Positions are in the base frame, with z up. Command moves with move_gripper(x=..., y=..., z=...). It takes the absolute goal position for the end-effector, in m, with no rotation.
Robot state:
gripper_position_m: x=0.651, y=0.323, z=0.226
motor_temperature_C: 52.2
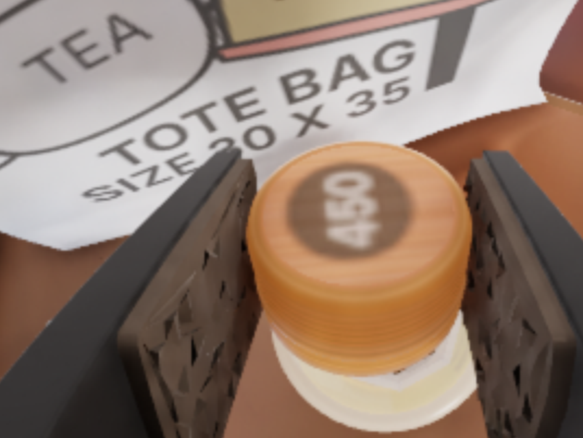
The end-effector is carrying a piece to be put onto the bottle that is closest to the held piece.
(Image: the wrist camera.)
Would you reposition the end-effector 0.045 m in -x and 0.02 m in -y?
move_gripper(x=0.606, y=0.303, z=0.226)
